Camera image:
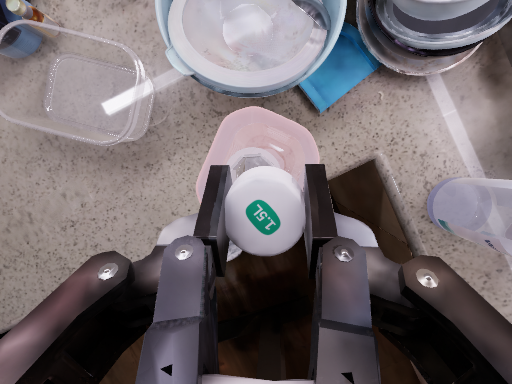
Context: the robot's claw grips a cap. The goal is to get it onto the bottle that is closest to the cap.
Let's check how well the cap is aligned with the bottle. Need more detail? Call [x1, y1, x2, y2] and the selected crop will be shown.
[200, 100, 350, 250]
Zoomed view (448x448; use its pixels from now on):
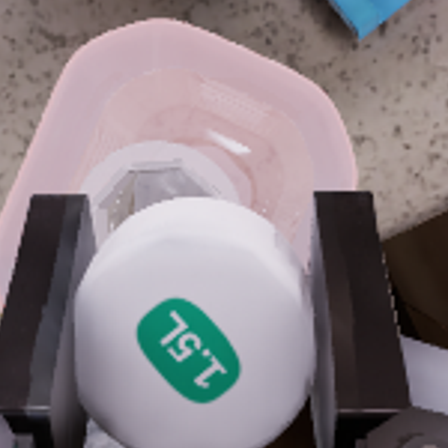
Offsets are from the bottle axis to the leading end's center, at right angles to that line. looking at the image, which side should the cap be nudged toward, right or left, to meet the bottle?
left
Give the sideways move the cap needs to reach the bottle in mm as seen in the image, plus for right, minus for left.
-7.2 mm
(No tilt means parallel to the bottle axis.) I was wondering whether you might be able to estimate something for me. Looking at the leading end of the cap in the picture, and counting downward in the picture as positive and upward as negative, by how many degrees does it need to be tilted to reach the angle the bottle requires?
+7°
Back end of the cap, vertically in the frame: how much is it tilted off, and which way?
7°, down
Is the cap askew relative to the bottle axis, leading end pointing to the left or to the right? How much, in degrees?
Right, 2 deg
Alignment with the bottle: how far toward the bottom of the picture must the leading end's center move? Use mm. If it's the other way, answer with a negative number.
-9.4
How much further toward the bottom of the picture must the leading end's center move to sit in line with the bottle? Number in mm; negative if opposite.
-9.4
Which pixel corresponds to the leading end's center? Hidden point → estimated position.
[197, 308]
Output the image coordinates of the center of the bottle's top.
[157, 231]
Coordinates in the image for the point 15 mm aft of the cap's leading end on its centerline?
[192, 338]
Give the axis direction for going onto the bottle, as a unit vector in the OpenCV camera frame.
[0.05, -0.09, 0.99]
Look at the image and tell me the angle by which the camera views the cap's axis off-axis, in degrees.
14 deg
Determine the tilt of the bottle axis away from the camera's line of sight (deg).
4 deg
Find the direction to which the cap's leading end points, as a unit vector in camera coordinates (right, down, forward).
[0.07, -0.21, 0.97]
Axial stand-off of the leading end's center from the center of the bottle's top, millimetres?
Hard to tell when looking along the axis: roughly 25 to 42 mm. A side view would settle it.
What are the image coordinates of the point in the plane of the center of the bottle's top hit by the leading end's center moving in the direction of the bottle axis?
[199, 286]
